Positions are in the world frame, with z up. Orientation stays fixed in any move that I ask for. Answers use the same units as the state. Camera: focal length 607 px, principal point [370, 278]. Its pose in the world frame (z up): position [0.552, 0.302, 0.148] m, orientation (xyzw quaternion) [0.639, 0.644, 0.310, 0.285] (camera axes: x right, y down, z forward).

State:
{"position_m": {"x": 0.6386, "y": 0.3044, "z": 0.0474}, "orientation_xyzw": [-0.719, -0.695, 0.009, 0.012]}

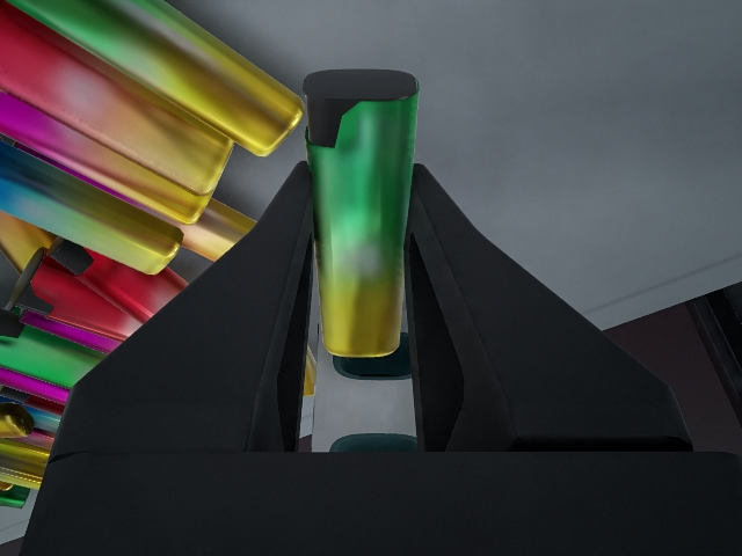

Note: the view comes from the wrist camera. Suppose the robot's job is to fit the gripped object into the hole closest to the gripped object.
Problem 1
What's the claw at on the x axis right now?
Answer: 0.6386
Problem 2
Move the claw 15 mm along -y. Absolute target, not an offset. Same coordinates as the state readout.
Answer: {"x": 0.6386, "y": 0.2894, "z": 0.0474}
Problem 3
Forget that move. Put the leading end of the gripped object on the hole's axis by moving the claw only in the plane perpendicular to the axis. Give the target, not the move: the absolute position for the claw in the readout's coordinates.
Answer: {"x": 0.6381, "y": 0.3101, "z": 0.0451}
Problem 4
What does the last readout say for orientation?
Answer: [-0.719, -0.695, 0.009, 0.012]
